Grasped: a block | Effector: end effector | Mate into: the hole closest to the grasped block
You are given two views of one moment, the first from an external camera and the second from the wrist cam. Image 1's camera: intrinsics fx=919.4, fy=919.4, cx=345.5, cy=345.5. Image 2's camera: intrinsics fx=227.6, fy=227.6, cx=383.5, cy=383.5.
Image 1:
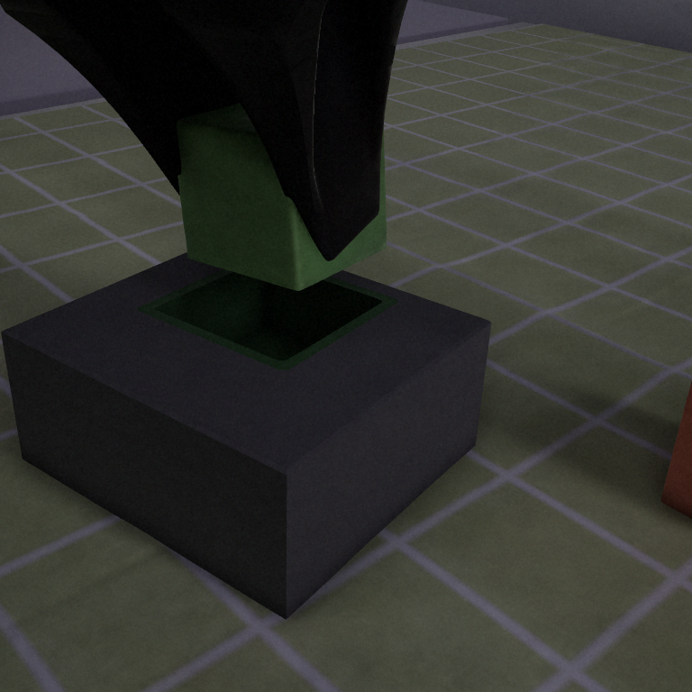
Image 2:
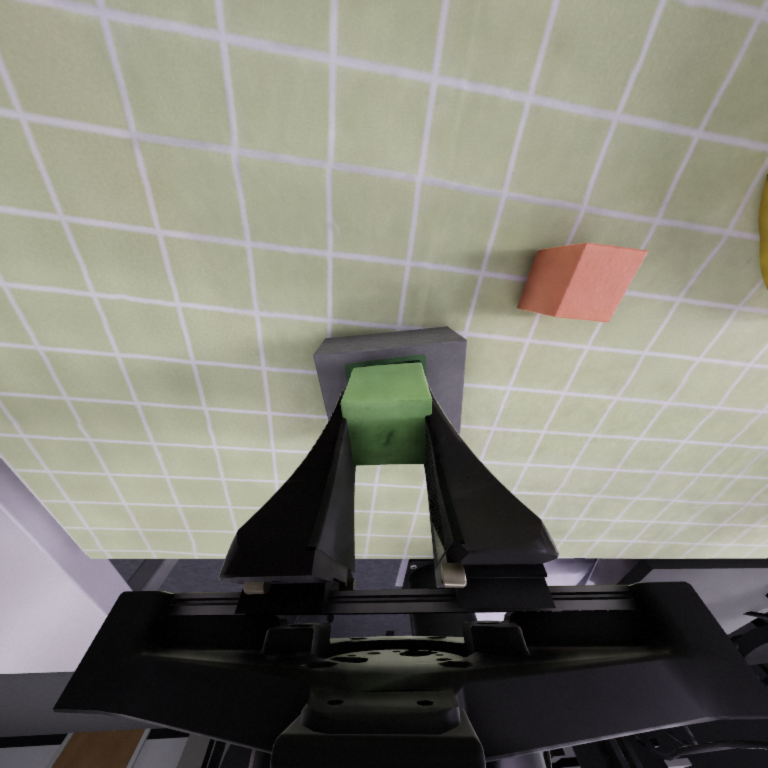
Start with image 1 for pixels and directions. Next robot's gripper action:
Tilt the block's rear end 3° right and 3° closer to the camera, pivoting on its leading end. Move the block 4.3 mm left and 4.7 mm closer to the camera. Then push it straight in.

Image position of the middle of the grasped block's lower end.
(288, 252)

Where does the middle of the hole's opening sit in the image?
(270, 304)

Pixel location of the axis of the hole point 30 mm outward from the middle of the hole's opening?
(270, 188)

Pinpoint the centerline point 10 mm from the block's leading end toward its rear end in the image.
(286, 213)

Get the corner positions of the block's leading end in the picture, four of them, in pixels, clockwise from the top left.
(185, 257), (281, 219), (388, 247), (297, 292)

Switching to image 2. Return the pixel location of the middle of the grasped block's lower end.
(388, 394)

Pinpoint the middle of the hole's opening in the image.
(387, 394)

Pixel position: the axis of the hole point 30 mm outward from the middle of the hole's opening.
(391, 423)

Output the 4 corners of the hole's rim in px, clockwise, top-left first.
(348, 366), (420, 359), (421, 418), (358, 424)

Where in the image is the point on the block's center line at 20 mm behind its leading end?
(388, 414)

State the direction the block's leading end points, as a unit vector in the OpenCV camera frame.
[0.02, -0.43, 0.90]

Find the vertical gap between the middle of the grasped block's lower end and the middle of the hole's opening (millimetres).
12.0

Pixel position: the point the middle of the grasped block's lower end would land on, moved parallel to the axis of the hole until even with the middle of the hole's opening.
(387, 384)

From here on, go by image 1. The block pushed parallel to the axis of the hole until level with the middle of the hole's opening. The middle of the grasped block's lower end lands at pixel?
(288, 296)

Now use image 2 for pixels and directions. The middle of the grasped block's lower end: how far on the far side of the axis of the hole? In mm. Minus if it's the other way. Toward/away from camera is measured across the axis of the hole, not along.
-6.4

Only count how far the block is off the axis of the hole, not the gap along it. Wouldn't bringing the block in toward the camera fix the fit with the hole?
No
